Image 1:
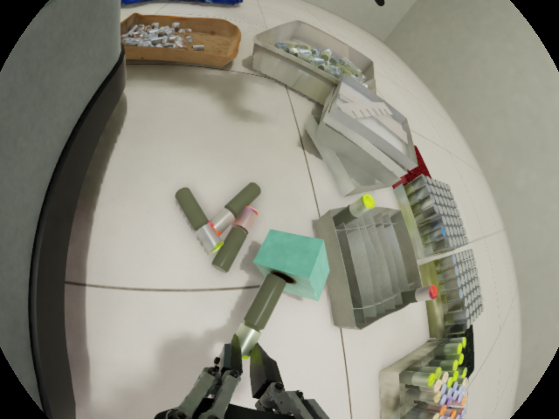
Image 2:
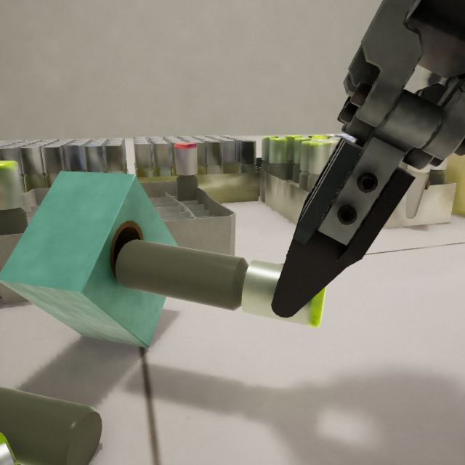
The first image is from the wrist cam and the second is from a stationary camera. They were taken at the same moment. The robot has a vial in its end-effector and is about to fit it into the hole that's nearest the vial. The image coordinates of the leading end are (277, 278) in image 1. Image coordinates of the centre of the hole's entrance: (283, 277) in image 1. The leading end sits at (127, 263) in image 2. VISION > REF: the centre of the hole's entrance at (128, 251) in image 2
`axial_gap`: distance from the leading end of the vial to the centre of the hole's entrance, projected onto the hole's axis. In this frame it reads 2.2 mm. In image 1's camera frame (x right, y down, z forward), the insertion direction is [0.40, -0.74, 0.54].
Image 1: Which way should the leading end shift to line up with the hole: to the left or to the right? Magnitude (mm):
5.1 mm right
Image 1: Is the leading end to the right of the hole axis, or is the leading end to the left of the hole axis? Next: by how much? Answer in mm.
5.1 mm left
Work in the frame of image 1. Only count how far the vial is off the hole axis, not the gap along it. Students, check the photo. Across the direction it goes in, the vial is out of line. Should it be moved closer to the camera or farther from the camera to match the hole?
Closer
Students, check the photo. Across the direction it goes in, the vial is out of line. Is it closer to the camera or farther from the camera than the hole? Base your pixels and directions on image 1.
Farther
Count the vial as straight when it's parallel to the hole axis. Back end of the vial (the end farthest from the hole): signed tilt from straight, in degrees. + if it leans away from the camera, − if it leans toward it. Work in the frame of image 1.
3°
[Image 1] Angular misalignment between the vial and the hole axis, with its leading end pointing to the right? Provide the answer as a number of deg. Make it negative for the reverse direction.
+1
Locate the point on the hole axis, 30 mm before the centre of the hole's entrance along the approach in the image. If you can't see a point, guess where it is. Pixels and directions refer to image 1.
(269, 307)
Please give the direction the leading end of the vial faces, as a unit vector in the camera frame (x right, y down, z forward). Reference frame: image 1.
[0.42, -0.77, 0.48]
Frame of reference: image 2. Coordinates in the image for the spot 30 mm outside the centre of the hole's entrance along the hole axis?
(195, 258)
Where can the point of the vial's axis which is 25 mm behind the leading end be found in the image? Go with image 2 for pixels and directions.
(184, 273)
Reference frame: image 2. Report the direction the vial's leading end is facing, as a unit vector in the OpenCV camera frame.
[-0.95, -0.14, 0.28]
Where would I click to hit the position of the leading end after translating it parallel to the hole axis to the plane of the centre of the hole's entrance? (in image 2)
(123, 262)
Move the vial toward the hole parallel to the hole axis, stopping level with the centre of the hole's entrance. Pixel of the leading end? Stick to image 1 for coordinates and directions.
(278, 276)
